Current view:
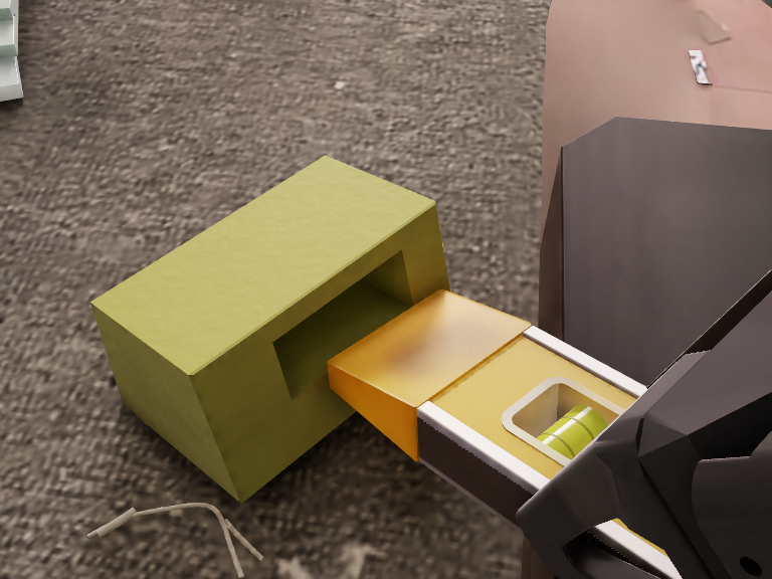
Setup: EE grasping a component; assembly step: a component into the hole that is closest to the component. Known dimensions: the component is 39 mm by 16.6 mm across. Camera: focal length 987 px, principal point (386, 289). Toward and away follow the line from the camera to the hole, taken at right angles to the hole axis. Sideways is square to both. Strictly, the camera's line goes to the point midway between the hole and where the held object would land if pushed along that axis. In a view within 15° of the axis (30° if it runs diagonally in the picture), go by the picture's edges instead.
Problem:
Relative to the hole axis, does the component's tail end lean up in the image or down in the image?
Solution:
Down

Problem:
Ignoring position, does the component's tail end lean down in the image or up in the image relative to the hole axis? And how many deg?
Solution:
2 degrees down

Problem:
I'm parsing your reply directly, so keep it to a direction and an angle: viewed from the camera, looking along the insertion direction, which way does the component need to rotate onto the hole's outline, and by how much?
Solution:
counterclockwise 6°

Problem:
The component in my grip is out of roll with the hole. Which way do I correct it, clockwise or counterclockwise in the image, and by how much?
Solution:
Counterclockwise, by 6°.

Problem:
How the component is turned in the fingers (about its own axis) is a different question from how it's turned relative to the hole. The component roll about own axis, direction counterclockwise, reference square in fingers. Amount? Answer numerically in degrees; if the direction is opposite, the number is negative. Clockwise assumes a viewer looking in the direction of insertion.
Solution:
-5

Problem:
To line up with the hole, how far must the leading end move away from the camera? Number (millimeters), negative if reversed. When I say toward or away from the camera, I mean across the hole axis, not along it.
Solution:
-14

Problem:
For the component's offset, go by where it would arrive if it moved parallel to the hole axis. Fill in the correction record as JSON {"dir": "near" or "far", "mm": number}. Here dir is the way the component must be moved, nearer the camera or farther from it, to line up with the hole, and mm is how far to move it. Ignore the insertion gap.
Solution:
{"dir": "near", "mm": 14}

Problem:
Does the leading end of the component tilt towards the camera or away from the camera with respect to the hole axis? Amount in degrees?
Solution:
3 degrees towards

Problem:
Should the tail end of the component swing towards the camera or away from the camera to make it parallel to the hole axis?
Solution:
Towards
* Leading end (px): (386, 335)
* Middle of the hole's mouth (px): (347, 323)
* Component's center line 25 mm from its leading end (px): (460, 381)
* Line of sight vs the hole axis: 49 degrees
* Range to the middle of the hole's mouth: 23.3 cm
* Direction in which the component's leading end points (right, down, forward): [-0.69, -0.40, 0.60]
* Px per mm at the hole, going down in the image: 4.2
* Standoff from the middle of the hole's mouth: 1 mm
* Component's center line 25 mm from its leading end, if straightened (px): (460, 377)
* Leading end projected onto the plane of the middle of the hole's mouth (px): (384, 334)
